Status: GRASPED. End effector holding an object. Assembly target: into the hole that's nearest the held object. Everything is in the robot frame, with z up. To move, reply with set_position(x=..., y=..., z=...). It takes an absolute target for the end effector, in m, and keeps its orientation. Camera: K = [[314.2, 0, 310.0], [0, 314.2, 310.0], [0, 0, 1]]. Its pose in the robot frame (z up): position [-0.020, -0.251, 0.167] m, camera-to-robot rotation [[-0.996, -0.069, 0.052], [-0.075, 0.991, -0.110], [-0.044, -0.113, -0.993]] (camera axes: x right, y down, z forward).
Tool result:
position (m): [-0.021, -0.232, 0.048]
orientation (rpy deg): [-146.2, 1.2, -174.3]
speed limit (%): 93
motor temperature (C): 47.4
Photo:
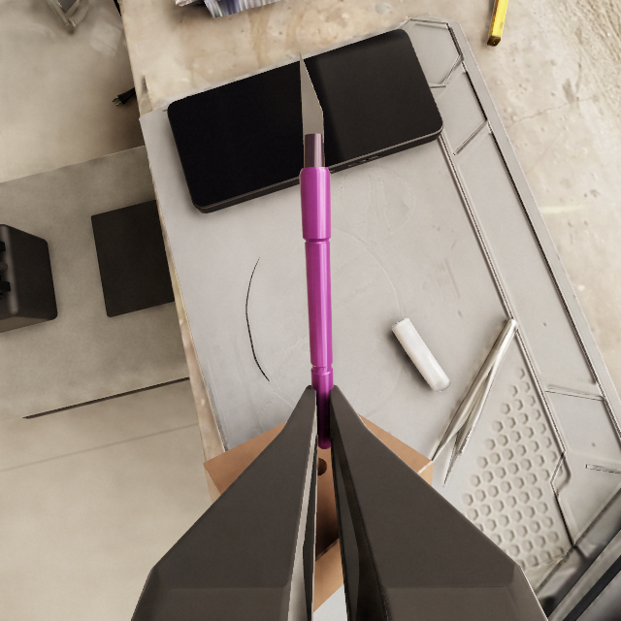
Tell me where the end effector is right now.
[-0.021, -0.232, 0.048]
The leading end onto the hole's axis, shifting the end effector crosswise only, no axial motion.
set_position(x=-0.016, y=-0.232, z=0.046)
